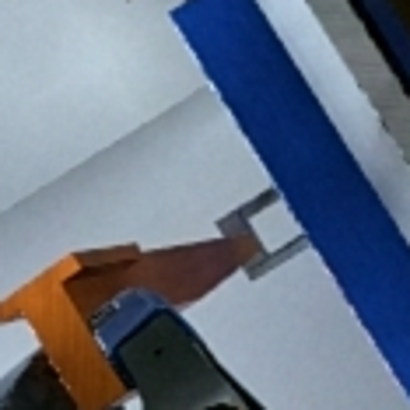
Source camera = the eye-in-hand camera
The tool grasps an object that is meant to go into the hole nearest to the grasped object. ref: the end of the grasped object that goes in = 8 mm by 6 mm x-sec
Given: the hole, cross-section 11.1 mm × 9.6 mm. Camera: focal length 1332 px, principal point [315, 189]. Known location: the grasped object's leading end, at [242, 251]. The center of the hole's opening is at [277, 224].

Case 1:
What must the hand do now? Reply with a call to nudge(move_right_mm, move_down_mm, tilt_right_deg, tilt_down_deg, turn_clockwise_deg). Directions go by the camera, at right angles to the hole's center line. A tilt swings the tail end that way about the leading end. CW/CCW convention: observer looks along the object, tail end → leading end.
nudge(7.8, -6.2, 15, -3, 1)
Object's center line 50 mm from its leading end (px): [165, 268]
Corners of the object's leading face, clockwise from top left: [222, 251], [251, 232], [263, 251], [234, 270]
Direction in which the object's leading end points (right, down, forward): [0.24, -0.02, 0.97]
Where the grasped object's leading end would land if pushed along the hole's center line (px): [243, 251]
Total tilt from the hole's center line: 15.0 degrees
